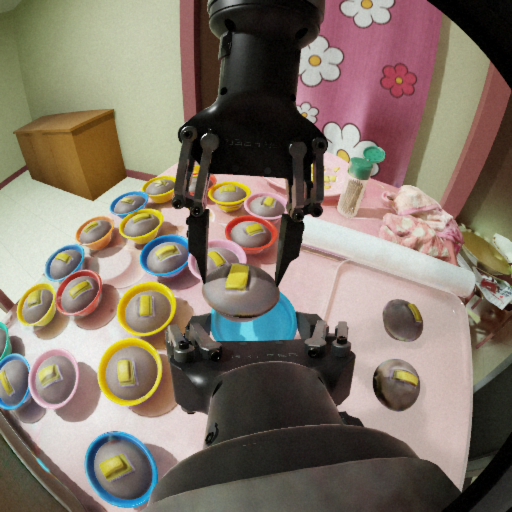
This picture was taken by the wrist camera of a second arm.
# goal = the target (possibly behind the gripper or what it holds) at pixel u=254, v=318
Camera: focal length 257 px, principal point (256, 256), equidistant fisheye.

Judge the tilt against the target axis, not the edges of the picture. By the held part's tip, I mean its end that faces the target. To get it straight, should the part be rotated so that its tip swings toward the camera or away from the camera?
Away from the camera
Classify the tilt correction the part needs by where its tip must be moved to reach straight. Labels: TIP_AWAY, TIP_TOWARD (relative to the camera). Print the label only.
TIP_AWAY
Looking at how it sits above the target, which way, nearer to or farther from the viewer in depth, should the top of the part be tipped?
Toward the viewer
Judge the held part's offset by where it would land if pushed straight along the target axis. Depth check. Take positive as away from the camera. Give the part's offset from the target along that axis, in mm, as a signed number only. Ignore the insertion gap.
+7.0
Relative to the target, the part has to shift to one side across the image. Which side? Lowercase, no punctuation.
right
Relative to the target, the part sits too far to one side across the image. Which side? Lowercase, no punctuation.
left
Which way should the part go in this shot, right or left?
It should go right.
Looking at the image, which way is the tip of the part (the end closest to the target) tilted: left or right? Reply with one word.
left
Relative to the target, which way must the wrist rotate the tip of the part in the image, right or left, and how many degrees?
Right, 3 degrees
